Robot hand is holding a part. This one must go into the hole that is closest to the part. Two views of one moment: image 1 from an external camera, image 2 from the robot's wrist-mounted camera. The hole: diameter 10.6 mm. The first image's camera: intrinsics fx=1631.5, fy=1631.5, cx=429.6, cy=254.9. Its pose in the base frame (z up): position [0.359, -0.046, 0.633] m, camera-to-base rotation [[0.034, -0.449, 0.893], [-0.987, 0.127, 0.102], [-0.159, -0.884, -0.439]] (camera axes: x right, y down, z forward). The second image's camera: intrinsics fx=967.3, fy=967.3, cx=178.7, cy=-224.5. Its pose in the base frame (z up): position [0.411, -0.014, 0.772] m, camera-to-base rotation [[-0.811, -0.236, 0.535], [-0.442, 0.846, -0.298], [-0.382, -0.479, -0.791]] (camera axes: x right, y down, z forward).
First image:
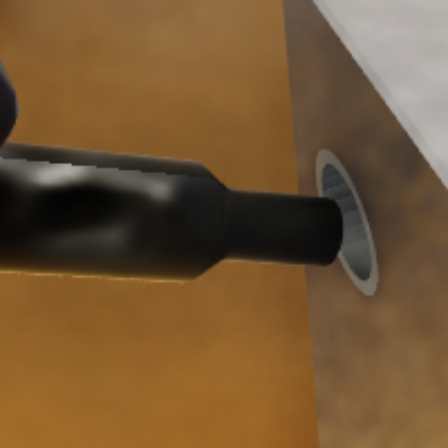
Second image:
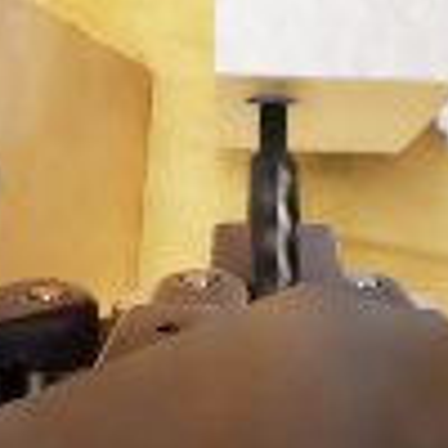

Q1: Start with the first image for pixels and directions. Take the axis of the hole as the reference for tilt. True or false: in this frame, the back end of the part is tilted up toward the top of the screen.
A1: True
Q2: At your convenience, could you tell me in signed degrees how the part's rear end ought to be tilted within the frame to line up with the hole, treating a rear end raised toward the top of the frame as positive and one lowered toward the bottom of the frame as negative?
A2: -20°
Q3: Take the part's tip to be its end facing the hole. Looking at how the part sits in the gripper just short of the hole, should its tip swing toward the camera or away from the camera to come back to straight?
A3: Its tip should swing 19° toward the camera.
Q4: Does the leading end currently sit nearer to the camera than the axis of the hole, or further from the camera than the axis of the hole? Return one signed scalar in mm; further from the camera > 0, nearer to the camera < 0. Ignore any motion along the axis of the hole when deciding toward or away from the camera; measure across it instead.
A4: 0.2
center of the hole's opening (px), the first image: (345, 222)
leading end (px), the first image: (324, 232)
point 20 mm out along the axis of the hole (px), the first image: (123, 296)
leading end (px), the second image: (272, 111)
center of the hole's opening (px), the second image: (272, 100)
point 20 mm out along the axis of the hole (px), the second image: (273, 206)
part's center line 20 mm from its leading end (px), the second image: (273, 199)
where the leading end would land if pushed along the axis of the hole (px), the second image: (272, 101)
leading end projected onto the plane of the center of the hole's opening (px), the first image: (346, 225)
